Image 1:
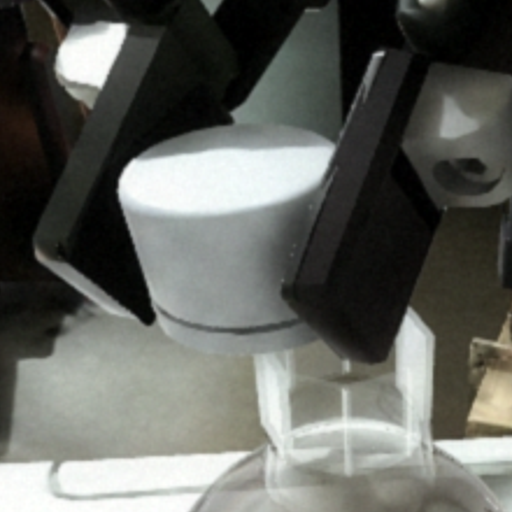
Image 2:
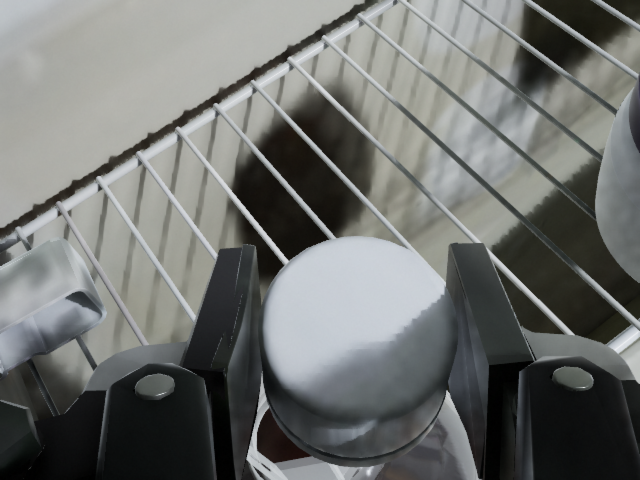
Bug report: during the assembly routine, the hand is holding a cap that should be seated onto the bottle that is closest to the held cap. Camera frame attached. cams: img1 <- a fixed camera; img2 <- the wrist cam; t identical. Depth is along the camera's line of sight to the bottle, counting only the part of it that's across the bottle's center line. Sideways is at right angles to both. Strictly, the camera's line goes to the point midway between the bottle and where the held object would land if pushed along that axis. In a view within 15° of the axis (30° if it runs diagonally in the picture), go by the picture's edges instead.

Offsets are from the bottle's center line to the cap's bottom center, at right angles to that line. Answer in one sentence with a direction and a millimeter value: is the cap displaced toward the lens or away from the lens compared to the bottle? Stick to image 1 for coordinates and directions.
It is displaced 4.6 mm away from the lens.

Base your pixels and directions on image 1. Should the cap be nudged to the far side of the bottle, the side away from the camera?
No

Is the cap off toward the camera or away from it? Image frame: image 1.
away

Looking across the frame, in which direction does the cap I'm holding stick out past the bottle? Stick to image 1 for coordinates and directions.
To the left.

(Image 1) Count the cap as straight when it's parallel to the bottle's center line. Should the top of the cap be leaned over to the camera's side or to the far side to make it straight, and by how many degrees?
To the camera's side, 3 degrees.

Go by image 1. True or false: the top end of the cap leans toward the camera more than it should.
False

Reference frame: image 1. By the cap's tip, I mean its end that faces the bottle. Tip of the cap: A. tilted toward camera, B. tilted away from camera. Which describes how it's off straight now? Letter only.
A

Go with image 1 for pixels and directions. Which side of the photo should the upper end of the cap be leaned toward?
The right.

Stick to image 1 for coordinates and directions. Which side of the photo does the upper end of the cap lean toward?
The left.
